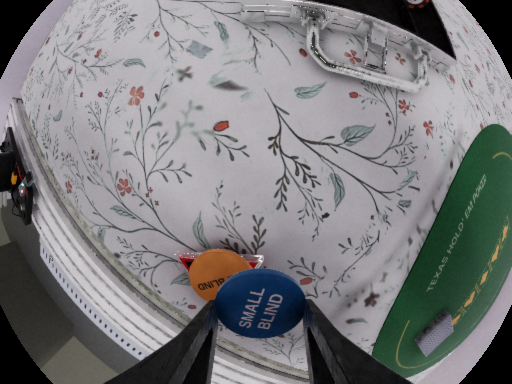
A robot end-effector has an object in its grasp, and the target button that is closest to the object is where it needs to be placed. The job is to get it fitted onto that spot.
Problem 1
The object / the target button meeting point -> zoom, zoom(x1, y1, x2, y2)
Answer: zoom(110, 114, 380, 384)
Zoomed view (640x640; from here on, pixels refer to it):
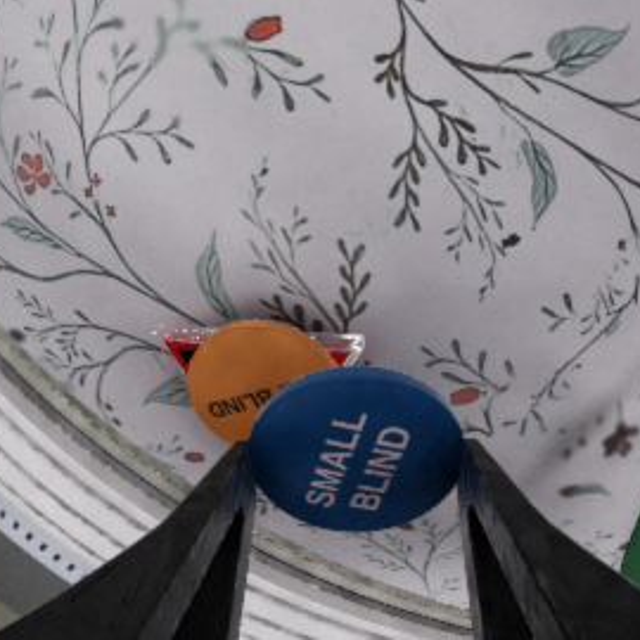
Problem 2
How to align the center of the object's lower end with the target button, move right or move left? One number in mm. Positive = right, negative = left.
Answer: -27
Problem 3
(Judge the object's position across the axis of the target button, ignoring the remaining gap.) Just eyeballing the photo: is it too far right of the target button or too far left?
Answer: It's too far right.
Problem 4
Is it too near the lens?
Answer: Yes
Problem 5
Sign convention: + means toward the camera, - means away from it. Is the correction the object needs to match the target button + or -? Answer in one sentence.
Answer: The correction is -.
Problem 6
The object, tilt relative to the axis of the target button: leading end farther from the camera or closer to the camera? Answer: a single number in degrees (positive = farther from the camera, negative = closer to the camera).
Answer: 1
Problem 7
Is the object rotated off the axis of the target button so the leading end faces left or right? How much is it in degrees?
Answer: Left, 1°
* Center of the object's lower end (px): [356, 451]
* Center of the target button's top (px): [262, 398]
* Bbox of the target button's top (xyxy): [185, 326, 343, 457]
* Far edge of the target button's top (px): [254, 455]
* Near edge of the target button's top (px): [273, 328]
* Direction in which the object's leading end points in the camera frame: [0.02, -0.12, 0.99]
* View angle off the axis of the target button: 37°
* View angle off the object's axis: 40°
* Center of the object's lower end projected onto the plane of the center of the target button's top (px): [358, 384]
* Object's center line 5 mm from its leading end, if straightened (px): [356, 465]
